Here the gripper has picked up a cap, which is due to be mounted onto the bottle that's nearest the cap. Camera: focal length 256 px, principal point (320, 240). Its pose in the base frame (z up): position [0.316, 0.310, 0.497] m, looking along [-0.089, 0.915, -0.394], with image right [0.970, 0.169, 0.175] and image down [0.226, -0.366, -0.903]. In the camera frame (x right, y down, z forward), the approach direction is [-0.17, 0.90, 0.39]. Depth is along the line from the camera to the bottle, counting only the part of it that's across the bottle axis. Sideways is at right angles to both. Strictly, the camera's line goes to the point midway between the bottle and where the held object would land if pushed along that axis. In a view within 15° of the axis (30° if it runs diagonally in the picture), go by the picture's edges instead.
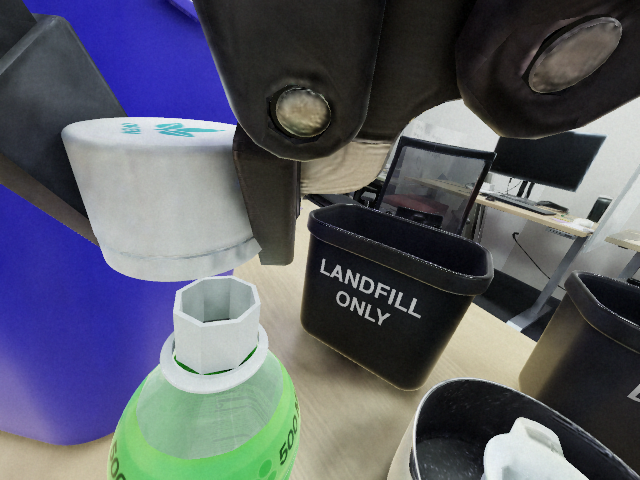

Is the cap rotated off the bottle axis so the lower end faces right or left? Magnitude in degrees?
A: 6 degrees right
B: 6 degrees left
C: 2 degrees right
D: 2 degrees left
A
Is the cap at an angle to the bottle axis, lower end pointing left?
no
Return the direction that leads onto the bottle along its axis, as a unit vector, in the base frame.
[0.00, 0.00, -1.00]
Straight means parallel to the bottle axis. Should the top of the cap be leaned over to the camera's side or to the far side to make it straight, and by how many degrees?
To the far side, 4 degrees.
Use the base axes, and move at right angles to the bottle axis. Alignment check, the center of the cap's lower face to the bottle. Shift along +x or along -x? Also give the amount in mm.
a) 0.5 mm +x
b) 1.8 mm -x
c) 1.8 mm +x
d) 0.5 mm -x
b
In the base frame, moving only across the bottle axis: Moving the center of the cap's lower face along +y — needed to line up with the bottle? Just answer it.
yes
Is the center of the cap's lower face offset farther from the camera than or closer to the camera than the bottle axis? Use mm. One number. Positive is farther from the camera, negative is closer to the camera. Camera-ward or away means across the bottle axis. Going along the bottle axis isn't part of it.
-12.5
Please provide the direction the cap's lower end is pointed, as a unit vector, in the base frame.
[0.05, 0.12, -0.99]
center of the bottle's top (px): (219, 297)
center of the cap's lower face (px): (195, 237)
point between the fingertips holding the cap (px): (213, 225)
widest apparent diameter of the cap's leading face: 164 px
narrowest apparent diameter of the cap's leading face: 72 px
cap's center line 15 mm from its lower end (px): (183, 163)
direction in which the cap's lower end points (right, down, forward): [-0.10, 0.86, 0.49]
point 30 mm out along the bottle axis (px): (221, 199)
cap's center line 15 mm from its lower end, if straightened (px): (193, 163)
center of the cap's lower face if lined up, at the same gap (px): (221, 216)
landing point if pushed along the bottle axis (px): (196, 330)
